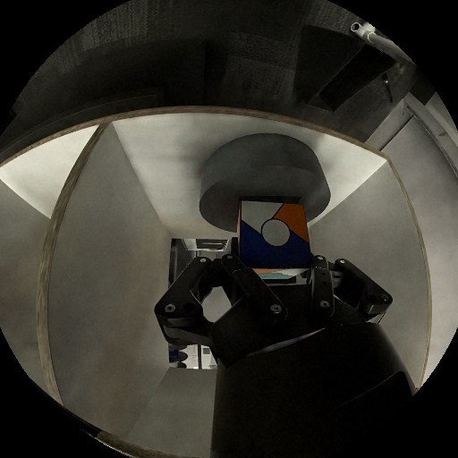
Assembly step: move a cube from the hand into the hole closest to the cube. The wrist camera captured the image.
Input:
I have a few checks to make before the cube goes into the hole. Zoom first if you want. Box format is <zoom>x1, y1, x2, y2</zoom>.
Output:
<zoom>200, 170, 320, 290</zoom>
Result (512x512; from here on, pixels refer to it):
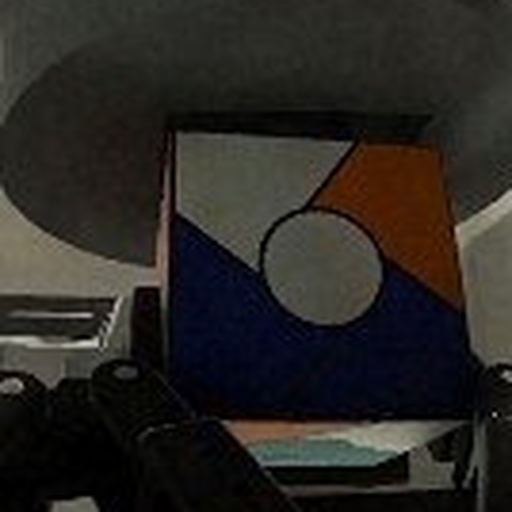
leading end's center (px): (284, 202)
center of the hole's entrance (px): (281, 177)
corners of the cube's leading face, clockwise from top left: (170, 127), (442, 145), (363, 257), (156, 248)
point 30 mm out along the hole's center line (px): (294, 294)
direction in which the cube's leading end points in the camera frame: [0.04, -0.91, 0.41]
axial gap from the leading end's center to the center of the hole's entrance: 8 mm
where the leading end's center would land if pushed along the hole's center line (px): (280, 171)
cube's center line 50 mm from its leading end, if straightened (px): (304, 415)
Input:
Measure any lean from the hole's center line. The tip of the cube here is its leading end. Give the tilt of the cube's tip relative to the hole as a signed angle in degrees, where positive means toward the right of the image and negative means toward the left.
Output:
+3°
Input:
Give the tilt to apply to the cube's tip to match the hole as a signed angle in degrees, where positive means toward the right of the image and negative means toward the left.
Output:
-3°
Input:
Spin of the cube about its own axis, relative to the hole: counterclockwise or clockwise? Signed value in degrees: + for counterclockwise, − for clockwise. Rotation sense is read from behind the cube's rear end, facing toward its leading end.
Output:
-2
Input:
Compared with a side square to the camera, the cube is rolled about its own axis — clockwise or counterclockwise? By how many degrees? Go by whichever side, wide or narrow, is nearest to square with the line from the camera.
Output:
clockwise, 13 deg
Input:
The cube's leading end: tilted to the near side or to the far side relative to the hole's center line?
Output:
far side
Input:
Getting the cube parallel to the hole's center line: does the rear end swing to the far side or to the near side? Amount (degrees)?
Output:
far side, 3 deg
